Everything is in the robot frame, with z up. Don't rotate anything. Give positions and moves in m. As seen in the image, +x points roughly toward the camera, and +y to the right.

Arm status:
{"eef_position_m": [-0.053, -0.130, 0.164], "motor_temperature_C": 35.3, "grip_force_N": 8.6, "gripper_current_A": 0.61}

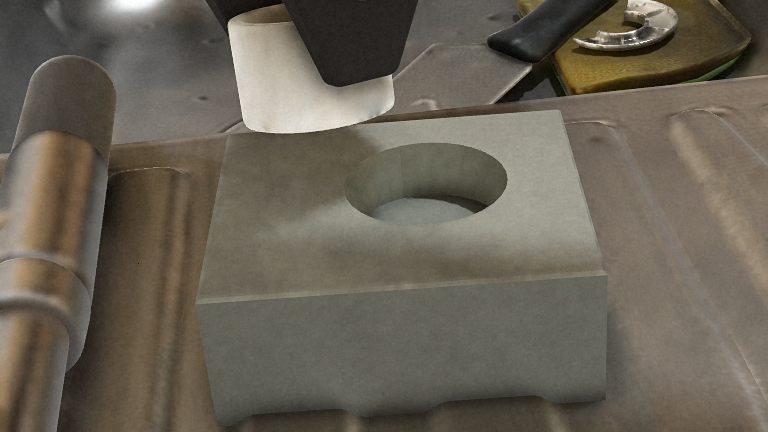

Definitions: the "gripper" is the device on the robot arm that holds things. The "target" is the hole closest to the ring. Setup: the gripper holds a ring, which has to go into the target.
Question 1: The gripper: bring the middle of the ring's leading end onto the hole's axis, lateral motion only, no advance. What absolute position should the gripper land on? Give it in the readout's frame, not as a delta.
[-0.044, -0.111, 0.164]

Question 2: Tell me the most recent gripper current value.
0.61 A
